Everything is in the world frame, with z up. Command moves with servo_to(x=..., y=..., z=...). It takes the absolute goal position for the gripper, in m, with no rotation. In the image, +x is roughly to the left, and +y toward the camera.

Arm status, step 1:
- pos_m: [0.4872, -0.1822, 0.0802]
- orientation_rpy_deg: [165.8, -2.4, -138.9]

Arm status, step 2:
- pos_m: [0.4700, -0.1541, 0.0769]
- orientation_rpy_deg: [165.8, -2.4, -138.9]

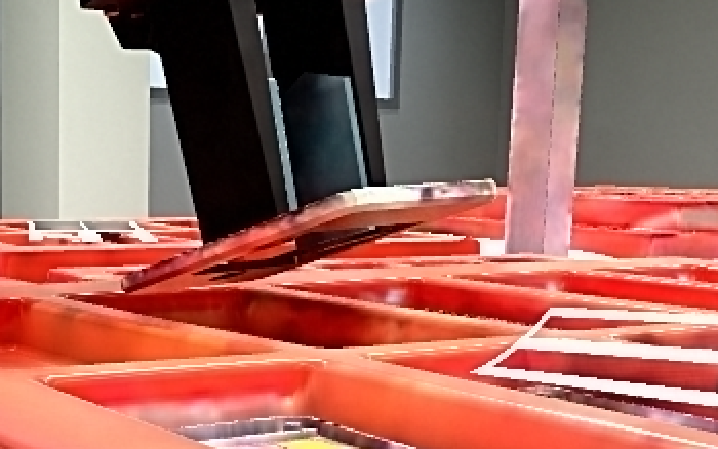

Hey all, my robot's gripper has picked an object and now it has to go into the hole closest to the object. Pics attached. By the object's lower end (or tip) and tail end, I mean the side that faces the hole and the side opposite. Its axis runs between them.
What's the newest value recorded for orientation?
[165.8, -2.4, -138.9]
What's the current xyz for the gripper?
[0.4700, -0.1541, 0.0769]
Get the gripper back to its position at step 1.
servo_to(x=0.4872, y=-0.1822, z=0.0802)
